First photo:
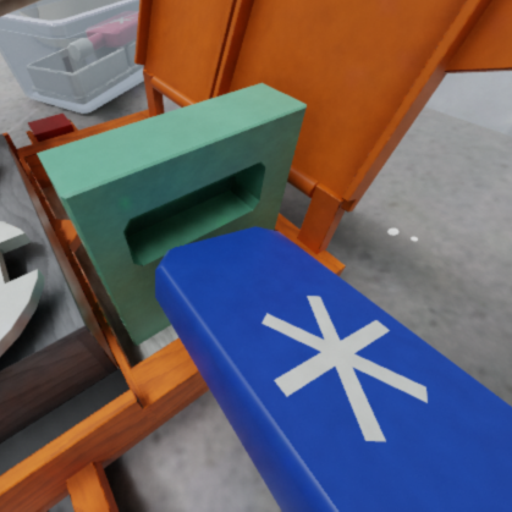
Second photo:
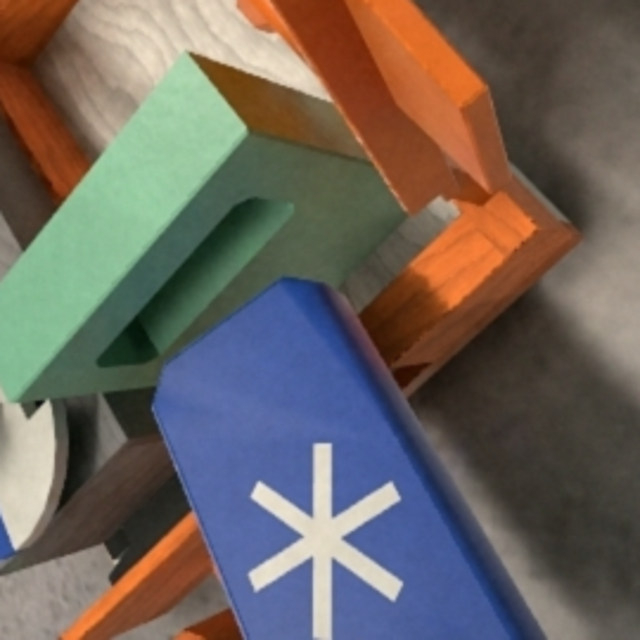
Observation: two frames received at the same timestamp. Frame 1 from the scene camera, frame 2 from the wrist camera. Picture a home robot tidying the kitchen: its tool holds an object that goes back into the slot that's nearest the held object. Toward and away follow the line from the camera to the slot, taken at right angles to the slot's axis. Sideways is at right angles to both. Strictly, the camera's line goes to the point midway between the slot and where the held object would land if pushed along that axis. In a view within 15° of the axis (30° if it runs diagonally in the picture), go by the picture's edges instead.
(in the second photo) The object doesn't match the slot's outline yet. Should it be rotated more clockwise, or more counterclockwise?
It should be rotated more counterclockwise.

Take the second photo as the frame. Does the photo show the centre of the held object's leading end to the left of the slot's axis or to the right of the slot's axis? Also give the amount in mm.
2.2 mm right

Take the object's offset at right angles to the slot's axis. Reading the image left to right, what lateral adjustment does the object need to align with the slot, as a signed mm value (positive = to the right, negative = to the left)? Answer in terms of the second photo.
-2.2 mm

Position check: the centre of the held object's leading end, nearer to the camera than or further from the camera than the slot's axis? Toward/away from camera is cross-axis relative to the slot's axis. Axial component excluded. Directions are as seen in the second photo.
Further

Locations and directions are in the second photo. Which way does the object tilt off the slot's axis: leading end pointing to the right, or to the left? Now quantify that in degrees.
7 deg right

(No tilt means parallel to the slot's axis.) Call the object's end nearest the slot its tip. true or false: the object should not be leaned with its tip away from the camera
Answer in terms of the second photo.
true

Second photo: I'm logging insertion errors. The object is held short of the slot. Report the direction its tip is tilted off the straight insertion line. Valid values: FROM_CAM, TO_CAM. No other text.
FROM_CAM
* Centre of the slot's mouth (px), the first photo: (202, 213)
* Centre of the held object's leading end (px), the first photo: (211, 251)
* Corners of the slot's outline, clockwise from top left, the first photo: (120, 223), (267, 159), (258, 207), (135, 269)
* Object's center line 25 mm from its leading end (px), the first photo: (267, 311)
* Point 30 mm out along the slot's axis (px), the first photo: (275, 287)
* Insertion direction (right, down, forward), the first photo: [-0.56, -0.63, 0.54]
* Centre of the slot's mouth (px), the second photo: (194, 287)
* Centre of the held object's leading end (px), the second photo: (234, 325)
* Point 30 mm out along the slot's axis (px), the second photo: (286, 424)
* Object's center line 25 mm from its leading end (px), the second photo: (292, 444)
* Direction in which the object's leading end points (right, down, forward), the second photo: [-0.39, -0.72, 0.57]
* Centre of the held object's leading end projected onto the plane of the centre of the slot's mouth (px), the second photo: (213, 294)
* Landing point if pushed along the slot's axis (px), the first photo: (197, 235)
